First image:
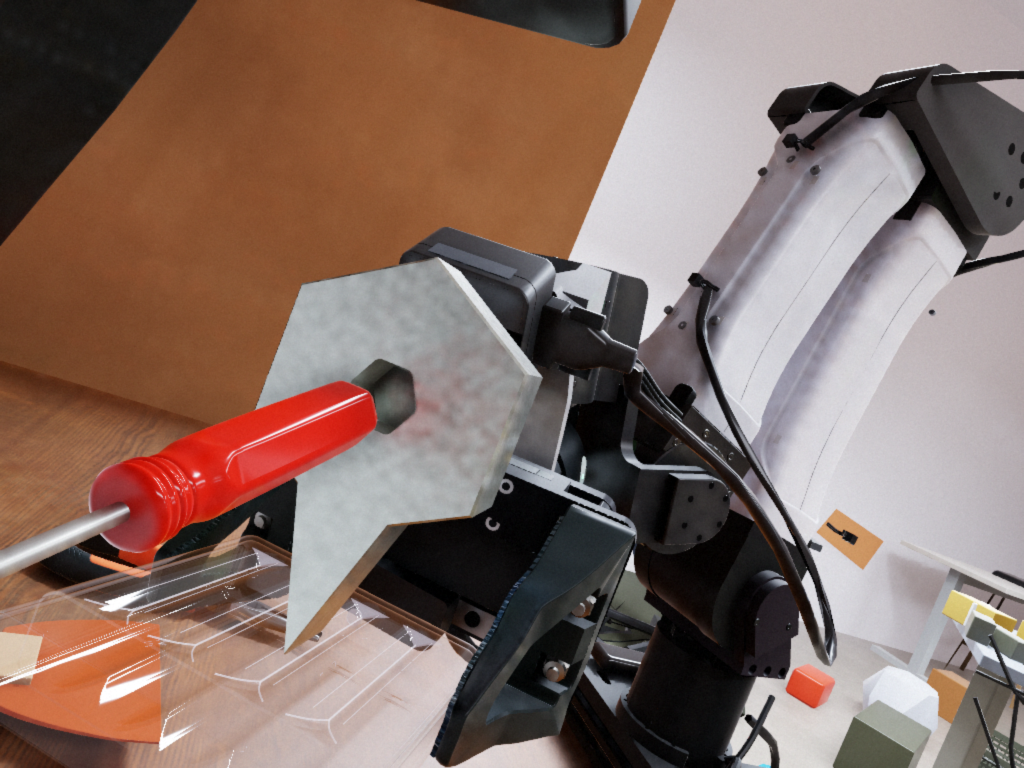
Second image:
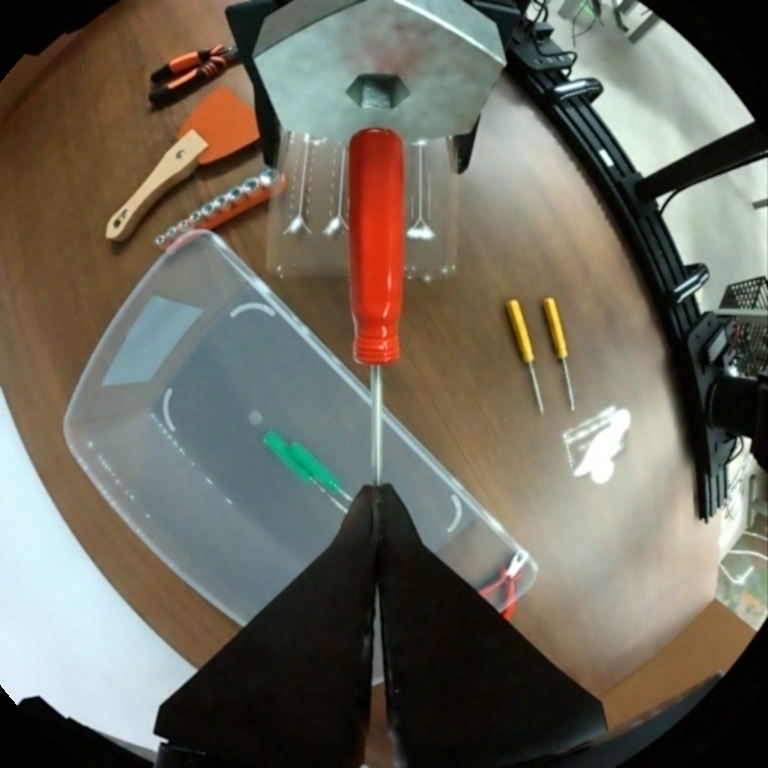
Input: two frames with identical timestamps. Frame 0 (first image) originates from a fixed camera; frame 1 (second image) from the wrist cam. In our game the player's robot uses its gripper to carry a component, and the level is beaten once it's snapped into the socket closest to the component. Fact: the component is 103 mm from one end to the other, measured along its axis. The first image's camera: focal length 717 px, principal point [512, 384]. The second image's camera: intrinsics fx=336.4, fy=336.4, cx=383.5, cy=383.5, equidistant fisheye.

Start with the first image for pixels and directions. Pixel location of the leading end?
[354, 409]

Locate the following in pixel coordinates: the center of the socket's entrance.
[382, 396]

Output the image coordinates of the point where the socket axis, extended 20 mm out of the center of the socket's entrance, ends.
[335, 394]

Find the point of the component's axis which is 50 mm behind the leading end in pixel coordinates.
[138, 503]

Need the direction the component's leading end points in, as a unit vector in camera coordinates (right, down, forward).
[0.28, -0.18, 0.94]

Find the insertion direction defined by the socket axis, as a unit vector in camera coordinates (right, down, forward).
[0.22, 0.03, 0.98]

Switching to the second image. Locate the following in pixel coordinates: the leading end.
[376, 131]

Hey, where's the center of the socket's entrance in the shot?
[377, 92]

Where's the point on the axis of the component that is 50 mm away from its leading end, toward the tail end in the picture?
[376, 349]

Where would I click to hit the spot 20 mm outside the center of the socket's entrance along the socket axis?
[376, 160]

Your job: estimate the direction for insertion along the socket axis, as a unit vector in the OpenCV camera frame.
[0.01, -0.99, -0.13]

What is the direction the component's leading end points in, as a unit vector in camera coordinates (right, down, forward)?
[0.00, -0.94, -0.34]

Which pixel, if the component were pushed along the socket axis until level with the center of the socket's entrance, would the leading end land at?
[377, 99]

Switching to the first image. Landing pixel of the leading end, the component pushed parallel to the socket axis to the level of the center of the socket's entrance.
[377, 409]

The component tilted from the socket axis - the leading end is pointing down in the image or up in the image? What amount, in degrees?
Up, 12.1 degrees

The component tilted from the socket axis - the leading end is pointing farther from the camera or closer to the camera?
Closer

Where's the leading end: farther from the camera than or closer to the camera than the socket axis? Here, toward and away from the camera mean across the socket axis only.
Farther

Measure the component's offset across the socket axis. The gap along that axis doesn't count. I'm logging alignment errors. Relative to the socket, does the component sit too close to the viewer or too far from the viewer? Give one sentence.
It sits too far from the viewer.
